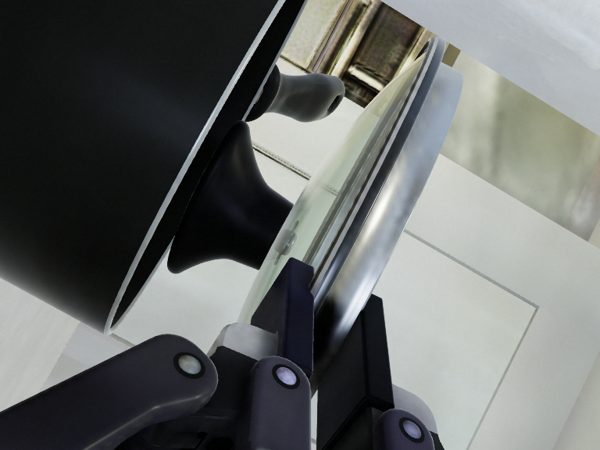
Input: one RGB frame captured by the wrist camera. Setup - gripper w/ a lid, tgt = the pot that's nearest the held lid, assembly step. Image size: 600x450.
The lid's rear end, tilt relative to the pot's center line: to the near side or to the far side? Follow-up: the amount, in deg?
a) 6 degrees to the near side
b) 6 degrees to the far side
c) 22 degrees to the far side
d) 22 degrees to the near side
a
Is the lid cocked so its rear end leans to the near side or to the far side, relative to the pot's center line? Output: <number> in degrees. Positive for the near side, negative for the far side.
6
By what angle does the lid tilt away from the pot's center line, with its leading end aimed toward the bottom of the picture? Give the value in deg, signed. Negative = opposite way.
1
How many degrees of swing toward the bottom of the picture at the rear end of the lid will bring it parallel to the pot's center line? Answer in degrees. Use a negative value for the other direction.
1
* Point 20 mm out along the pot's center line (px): (272,164)
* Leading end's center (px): (195,194)
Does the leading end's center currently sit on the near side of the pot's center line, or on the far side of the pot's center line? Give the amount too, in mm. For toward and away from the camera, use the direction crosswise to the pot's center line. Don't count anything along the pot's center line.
Unclear from this view: probably between 10.0 mm to the near side and 11.0 mm to the far side. A closer look or another angle would help.
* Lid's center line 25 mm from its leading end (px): (257,227)
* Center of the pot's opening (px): (224,137)
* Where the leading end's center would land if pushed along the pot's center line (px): (192,192)
